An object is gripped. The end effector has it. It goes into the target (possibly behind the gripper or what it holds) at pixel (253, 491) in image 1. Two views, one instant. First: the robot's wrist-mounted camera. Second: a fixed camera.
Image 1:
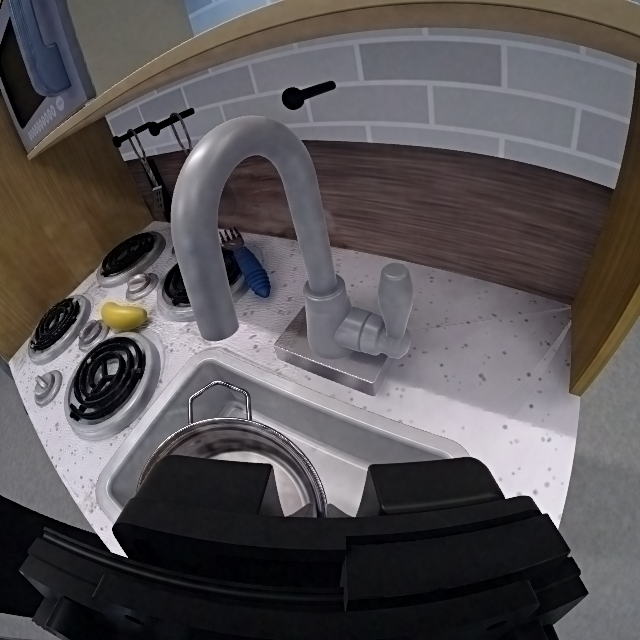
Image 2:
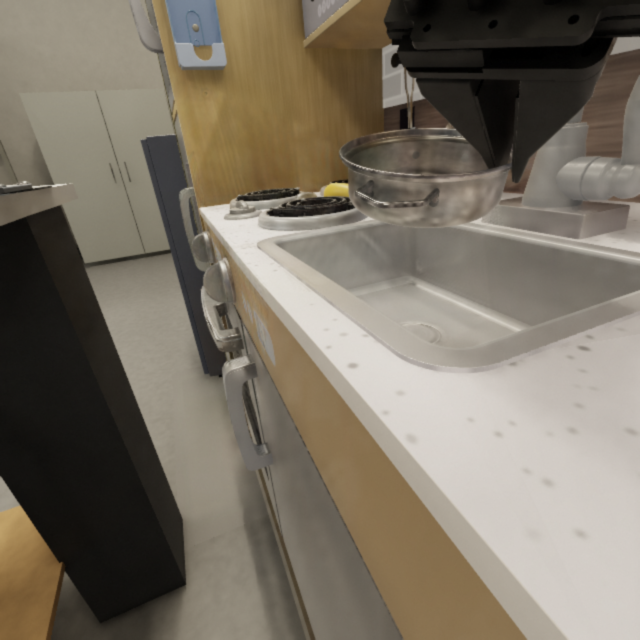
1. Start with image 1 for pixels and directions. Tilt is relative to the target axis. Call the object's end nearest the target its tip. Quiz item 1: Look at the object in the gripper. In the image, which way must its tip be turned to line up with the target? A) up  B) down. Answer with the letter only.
B
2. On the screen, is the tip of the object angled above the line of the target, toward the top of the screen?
Yes
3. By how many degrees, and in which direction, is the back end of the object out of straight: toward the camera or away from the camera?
13°, toward the camera
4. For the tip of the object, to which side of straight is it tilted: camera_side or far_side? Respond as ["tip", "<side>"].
["tip", "far_side"]
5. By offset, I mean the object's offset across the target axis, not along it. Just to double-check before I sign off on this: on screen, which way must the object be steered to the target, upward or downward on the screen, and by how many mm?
Upward, 16.7 mm
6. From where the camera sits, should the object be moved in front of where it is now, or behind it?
behind
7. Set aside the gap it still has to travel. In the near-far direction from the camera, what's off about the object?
It's too near the camera.
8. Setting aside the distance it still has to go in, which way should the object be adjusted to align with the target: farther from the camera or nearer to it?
Farther
